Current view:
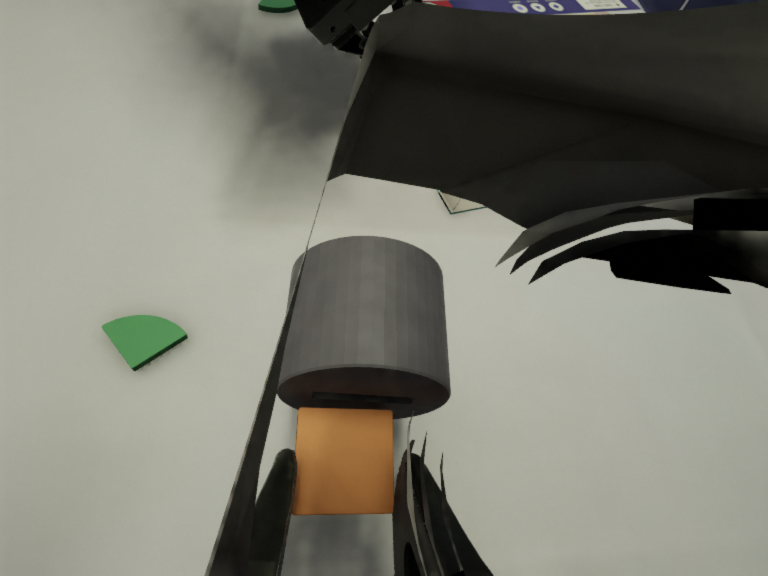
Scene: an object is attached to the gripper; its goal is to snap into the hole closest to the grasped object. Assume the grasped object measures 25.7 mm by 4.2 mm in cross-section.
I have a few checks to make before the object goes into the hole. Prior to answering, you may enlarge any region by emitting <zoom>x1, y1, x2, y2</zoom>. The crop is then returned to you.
<zoom>230, 306, 500, 576</zoom>
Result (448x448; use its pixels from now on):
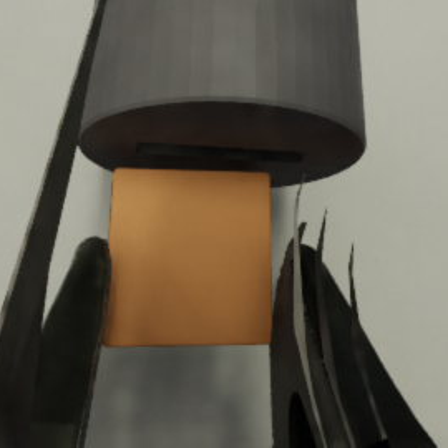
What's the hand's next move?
Tilt the object's tail end 6° toward the viewer, pivoting on its leading end. Turn it 3° anticlockwise, as seen from its tail end. Move the object 4.7 mm to the right and 5.2 mm toward the viewer. Then slide it straight in.
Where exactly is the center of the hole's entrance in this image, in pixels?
[221, 152]
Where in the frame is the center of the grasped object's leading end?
[191, 172]
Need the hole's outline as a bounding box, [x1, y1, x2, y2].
[135, 141, 308, 163]
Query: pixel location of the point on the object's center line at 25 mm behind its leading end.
[187, 340]
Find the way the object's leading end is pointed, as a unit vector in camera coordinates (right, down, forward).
[-0.01, -0.91, 0.42]
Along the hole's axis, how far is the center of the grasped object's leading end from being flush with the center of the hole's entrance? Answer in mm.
1.8 mm
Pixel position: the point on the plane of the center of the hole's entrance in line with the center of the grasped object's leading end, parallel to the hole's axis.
[192, 161]
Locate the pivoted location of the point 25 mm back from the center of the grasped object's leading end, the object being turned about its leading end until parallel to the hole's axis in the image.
[183, 340]
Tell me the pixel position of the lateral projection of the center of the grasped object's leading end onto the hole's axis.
[221, 163]
